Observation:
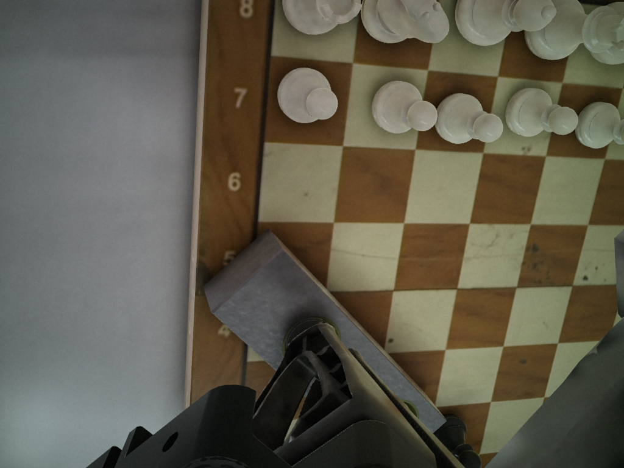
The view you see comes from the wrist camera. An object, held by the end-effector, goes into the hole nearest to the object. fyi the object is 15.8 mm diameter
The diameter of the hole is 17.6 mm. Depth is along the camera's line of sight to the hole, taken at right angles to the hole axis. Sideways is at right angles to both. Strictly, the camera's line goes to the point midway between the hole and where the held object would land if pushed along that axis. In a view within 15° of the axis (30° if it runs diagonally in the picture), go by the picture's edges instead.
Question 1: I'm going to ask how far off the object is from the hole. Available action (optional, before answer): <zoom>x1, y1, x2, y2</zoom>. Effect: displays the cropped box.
<zoom>250, 270, 380, 400</zoom>
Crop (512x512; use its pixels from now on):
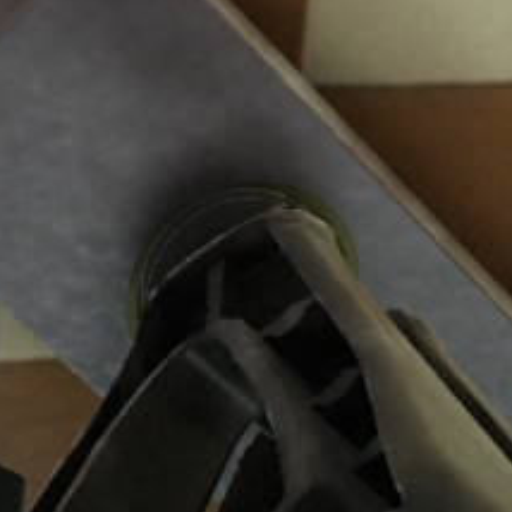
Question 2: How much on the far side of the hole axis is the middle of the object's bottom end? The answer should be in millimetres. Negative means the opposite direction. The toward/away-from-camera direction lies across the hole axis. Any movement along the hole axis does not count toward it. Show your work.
Leading end at (238, 282), hole at (244, 292)
Gap along the axis ≈ 3.0 mm
Pushed straight in, it lands at (228, 264)
Its miss has a component of 31.7 px to the near side
Scale that way ≈ 10.63 px/mm
Offset = 31.7 / 10.63 = 3.0 mm
So: -3.0
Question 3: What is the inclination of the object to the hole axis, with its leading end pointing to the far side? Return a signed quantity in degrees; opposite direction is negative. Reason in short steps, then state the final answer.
If it were straight, the object would be seen about 34° from end-on
It's seen about 23° from end-on
Its rear end leans 34 - 23 = 11° to the near side, so its leading end points to the far side
So: 11
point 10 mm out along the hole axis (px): (281, 356)
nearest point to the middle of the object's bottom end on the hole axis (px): (254, 310)
